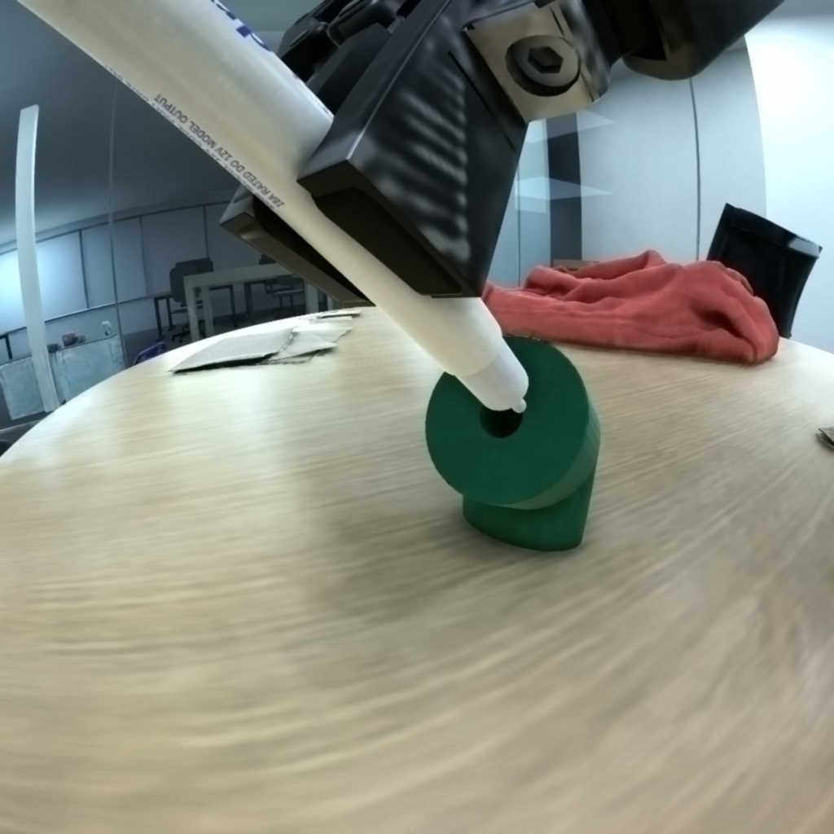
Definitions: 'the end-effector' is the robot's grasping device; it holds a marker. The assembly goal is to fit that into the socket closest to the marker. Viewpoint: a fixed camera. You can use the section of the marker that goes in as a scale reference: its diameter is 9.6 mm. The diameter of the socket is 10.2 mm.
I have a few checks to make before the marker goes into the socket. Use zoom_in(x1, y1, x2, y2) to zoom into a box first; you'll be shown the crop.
zoom_in(420, 270, 630, 480)
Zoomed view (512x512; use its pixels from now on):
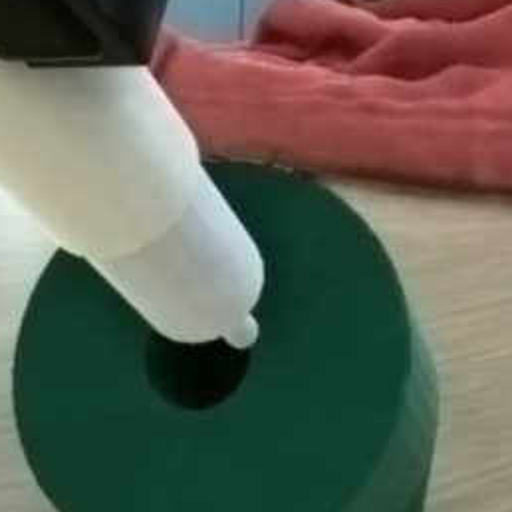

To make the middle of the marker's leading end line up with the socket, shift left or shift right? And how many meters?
Left, 0.007 m
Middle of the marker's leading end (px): (246, 337)
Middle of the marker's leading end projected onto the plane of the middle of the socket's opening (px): (269, 359)
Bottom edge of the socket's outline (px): (199, 409)
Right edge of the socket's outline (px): (249, 345)
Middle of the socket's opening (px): (196, 354)

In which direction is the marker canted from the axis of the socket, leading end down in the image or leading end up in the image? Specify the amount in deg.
Down, 8 deg

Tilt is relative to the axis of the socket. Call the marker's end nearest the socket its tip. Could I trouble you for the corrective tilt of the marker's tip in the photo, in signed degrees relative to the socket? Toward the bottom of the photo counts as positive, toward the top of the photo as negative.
-8°
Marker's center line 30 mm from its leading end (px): (80, 137)
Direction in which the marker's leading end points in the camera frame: [0.52, 0.37, 0.77]

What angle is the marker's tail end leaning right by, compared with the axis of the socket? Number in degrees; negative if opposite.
-1

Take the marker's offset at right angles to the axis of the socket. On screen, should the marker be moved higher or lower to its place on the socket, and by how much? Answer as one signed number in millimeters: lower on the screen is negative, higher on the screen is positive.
+2 mm

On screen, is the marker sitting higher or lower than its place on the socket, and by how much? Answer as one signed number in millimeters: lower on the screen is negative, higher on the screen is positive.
-2 mm
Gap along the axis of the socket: 0.007 m
